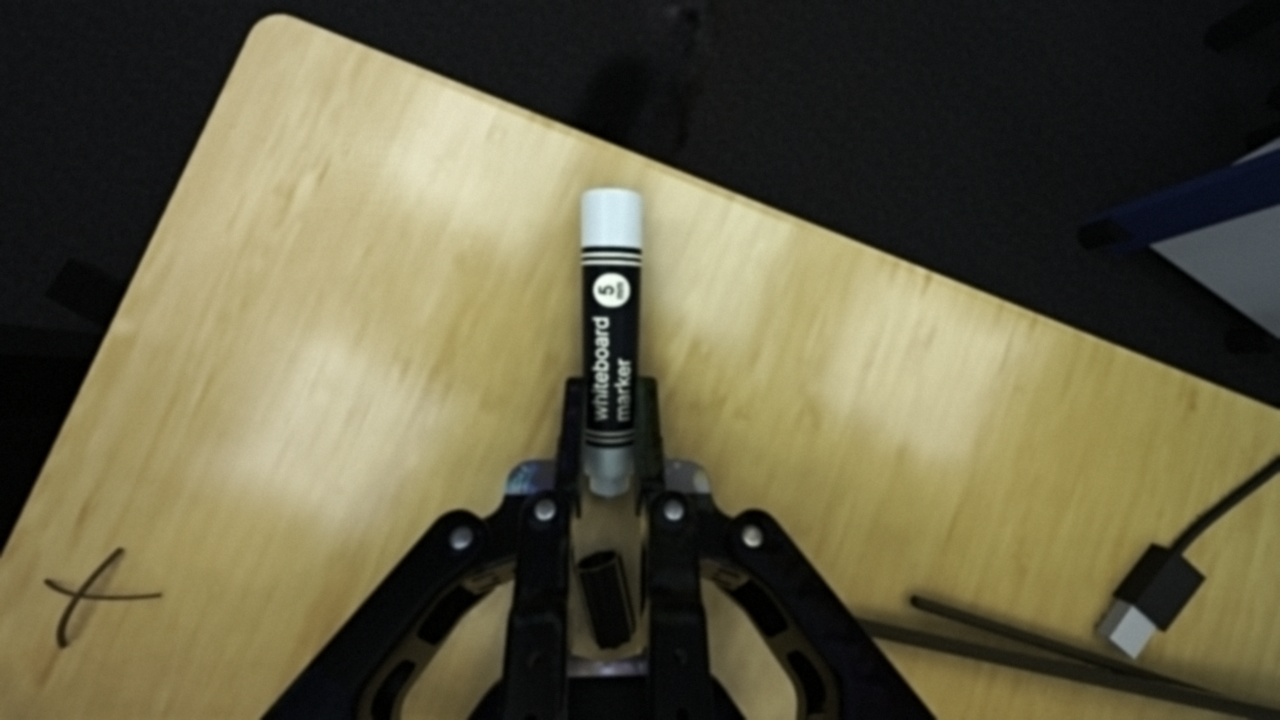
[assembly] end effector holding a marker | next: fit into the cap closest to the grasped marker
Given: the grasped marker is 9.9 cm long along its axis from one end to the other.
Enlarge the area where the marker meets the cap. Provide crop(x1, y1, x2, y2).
crop(490, 320, 800, 630)
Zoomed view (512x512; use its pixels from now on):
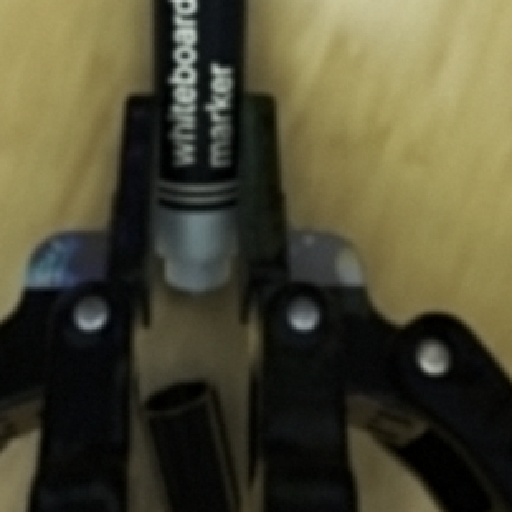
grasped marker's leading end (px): (197, 295)
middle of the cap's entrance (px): (176, 396)
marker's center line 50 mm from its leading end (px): (199, 55)
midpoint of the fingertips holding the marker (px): (199, 120)
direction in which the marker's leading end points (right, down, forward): [-0.02, 0.99, 0.15]
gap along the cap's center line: 18.4 mm
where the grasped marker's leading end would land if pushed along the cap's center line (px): (218, 383)
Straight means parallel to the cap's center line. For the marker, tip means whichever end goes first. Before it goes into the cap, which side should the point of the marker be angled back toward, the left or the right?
It should be angled back toward the right.
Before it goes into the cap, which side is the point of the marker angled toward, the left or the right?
It's angled toward the left.
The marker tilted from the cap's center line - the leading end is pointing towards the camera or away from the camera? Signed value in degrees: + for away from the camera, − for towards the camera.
13.5
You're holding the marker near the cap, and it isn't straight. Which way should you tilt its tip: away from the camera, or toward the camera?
toward
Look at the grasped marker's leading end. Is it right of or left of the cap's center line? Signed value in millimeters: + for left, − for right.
-8.8
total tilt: 18.6 degrees
